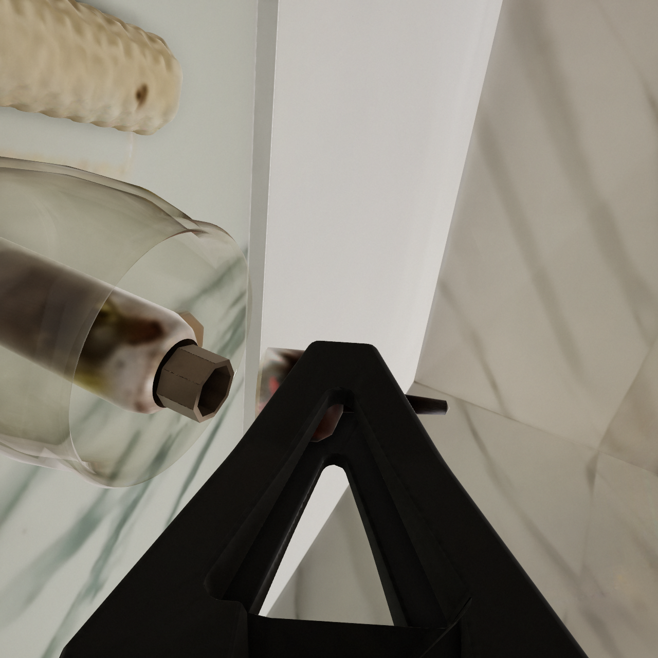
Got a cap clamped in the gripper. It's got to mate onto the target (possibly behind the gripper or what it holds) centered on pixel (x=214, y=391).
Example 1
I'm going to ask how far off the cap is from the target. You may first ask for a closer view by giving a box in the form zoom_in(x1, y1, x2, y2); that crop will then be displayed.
zoom_in(120, 210, 510, 600)
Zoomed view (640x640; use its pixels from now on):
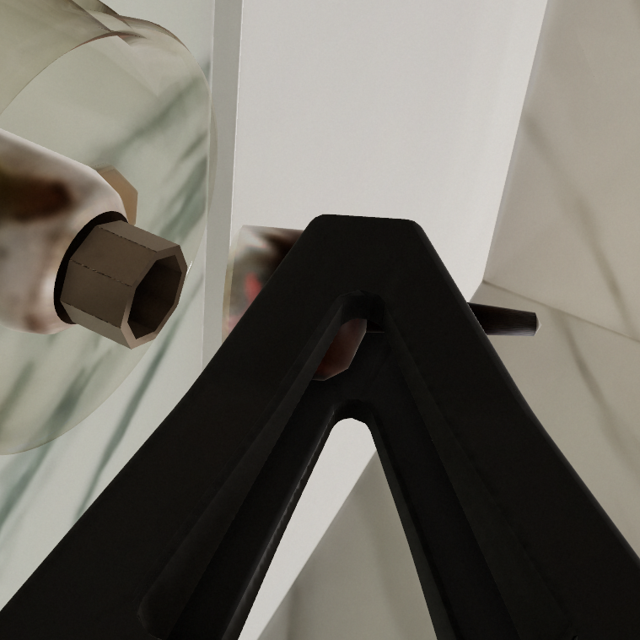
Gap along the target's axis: 10.1 mm
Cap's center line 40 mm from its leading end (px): x=517, y=322
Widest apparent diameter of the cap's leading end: 148 px
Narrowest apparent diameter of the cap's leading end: 17 px
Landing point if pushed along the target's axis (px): x=168, y=270
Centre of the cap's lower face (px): x=229, y=297
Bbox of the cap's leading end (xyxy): [217, 224, 240, 371]

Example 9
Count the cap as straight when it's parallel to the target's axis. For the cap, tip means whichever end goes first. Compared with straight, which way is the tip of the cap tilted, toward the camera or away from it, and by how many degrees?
Toward the camera, 15°

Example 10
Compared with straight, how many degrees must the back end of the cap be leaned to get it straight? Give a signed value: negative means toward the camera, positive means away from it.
-15°

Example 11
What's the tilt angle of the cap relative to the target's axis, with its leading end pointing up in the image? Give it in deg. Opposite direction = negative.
-18

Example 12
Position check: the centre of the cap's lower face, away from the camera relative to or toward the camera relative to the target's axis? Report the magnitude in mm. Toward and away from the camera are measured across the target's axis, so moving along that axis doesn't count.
Away, 0.3 mm
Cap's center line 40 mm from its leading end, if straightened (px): x=501, y=414
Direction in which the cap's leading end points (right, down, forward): [-1.00, -0.09, 0.01]
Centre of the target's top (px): x=155, y=296
